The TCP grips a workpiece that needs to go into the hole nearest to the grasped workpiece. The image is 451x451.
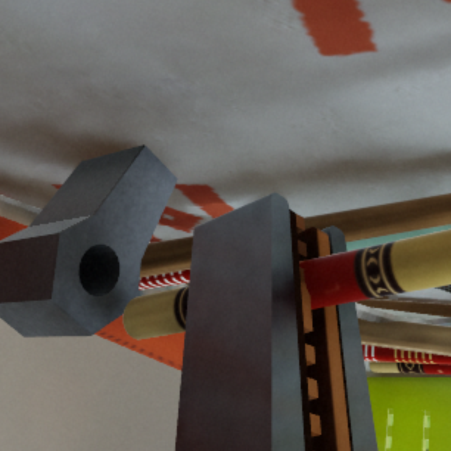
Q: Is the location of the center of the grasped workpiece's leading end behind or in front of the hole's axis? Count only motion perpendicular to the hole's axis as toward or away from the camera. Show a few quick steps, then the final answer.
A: Leading end at (135, 318), hole at (99, 270)
Gap along the axis ≈ 4.5 mm
Pushed straight in, it lands at (118, 319)
Its miss has a component of 19.7 px away from the viewer
Scale that way ≈ 4.8 px/mm
Offset = 19.7 / 4.8 = 4.1 mm
=> Behind

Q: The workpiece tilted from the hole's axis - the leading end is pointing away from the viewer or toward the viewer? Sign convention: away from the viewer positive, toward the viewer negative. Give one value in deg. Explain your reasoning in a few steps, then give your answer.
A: Leading end at (135, 318)
50 mm back along its center line: (392, 267)
If it were straight, that would be at (387, 309)
The difference has a component of 12.2 px away from the viewer
At about 4.21 px/mm, that's 12.2 / 4.21 = 2.9 mm
Its back end leans asin(2.9 / 50) = 3° that way, so its leading end points toward the viewer
=> -3

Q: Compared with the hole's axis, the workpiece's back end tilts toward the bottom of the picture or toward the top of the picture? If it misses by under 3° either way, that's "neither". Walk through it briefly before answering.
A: Leading end at (135, 318)
50 mm back along its center line: (392, 267)
If it were straight, that would be at (387, 309)
The difference has a component of 41.0 px toward the top of the picture
At about 8.4 px/mm, that's 41.0 / 8.4 = 4.9 mm
Its back end leans asin(4.9 / 50) = 6° that way, so its leading end points toward the bottom of the picture
=> Up

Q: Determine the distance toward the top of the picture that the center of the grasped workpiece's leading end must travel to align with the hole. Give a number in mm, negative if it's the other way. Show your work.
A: Leading end at (135, 318), hole at (99, 270)
Gap along the axis ≈ 4.5 mm
Pushed straight in, it lands at (118, 319)
Its miss has a component of 50.9 px toward the bottom of the picture
Scale that way ≈ 6.26 px/mm
Offset = 50.9 / 6.26 = 8.1 mm
=> 8.1

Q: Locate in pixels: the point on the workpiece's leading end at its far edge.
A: (150, 317)

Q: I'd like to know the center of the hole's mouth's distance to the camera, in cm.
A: 13.3 cm
